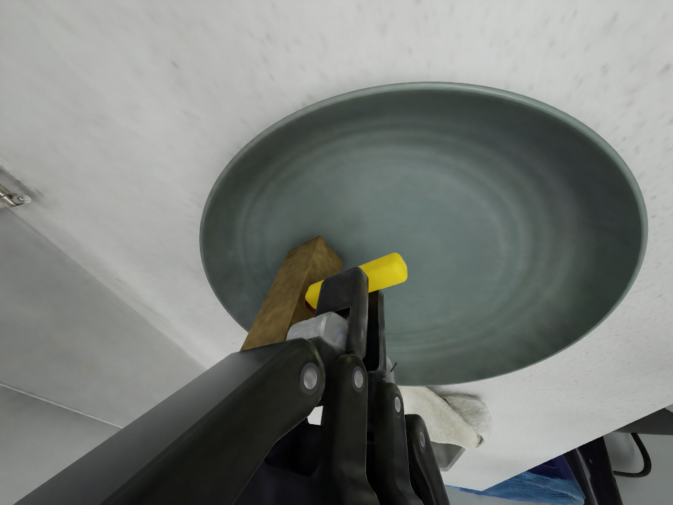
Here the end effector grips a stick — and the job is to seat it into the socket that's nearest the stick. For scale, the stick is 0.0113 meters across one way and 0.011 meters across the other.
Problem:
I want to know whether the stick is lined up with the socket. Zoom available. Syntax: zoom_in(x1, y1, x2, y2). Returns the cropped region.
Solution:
zoom_in(260, 240, 360, 340)
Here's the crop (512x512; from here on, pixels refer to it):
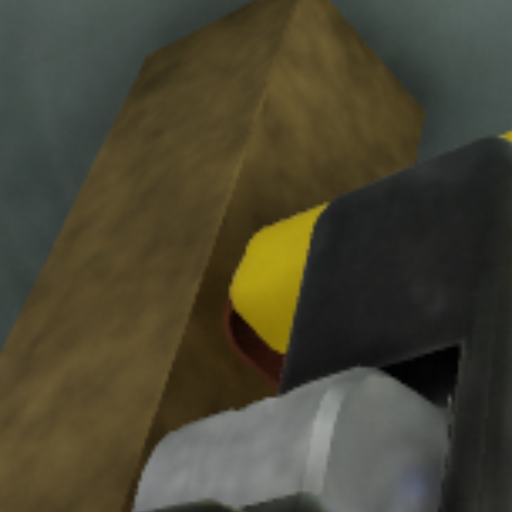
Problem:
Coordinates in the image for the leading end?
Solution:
(261,296)
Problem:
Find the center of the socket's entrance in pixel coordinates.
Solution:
(271,320)
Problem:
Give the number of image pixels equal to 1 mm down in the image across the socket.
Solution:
9.3
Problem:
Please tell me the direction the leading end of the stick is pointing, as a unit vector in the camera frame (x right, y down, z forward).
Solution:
[-0.80, 0.36, 0.48]
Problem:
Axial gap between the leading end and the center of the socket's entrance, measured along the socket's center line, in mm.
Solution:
3 mm
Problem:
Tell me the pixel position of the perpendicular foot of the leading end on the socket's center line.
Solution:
(291,313)
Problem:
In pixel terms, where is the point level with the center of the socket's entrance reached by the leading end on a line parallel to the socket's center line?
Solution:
(241,303)
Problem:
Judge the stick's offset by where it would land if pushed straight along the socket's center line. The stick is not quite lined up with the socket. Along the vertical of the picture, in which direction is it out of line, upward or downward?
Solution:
Upward
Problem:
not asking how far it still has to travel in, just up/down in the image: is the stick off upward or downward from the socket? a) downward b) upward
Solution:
b
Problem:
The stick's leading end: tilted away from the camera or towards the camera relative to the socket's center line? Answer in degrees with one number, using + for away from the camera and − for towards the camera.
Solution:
1
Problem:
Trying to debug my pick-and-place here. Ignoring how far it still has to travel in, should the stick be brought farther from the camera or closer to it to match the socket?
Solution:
Farther
